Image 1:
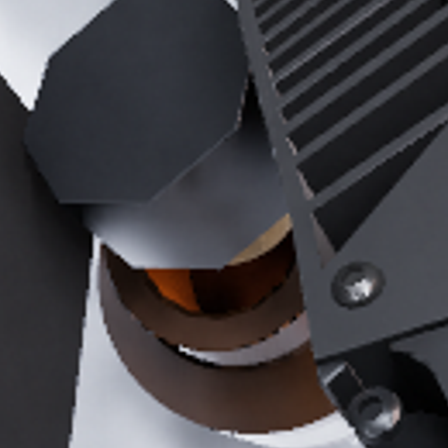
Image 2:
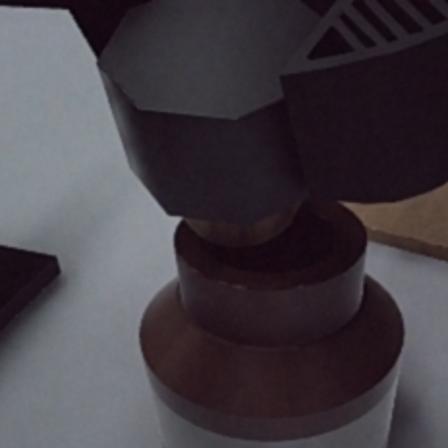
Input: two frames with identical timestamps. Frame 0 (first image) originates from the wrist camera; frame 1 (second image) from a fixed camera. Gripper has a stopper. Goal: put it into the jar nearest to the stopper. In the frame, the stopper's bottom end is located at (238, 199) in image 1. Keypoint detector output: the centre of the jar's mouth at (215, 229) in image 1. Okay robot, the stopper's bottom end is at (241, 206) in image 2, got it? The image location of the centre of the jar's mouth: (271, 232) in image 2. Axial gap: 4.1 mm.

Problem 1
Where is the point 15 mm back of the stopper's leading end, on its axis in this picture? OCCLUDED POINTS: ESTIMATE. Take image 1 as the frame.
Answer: (188, 146)
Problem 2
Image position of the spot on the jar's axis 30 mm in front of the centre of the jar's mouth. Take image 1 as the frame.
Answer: (141, 163)
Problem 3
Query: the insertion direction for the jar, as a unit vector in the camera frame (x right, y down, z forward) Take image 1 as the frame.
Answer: [0.36, 0.34, 0.87]
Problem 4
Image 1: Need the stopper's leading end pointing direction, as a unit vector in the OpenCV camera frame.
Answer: [0.50, 0.50, 0.70]
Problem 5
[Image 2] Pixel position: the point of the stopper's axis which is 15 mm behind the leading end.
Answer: (231, 132)
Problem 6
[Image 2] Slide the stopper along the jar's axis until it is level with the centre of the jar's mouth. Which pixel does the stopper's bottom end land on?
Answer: (242, 227)
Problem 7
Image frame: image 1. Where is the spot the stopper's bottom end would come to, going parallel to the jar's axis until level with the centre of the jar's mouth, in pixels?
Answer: (246, 208)
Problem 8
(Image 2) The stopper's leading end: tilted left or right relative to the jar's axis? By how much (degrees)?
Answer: 3.0 degrees right
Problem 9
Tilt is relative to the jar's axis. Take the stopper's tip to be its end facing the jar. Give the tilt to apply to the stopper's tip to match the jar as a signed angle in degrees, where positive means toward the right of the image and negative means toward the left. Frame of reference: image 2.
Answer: -3.0°
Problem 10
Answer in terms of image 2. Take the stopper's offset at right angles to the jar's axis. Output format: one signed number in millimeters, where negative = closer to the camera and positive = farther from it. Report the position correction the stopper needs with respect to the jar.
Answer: -1.8
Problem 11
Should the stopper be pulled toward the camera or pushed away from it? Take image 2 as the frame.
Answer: pulled
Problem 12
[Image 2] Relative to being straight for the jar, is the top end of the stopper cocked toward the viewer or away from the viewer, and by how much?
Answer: Toward the viewer, 15.2°
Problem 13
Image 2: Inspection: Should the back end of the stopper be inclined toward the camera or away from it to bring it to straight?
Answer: The back end should be inclined 15.2° away from the camera.
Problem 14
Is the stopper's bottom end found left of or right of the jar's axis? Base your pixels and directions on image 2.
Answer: left
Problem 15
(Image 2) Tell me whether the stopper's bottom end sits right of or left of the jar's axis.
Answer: left
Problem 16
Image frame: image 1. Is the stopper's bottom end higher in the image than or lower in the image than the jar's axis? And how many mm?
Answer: 2.6 mm higher
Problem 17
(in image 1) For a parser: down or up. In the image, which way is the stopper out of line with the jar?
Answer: up
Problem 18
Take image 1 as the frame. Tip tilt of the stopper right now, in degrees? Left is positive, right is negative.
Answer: -9.5°
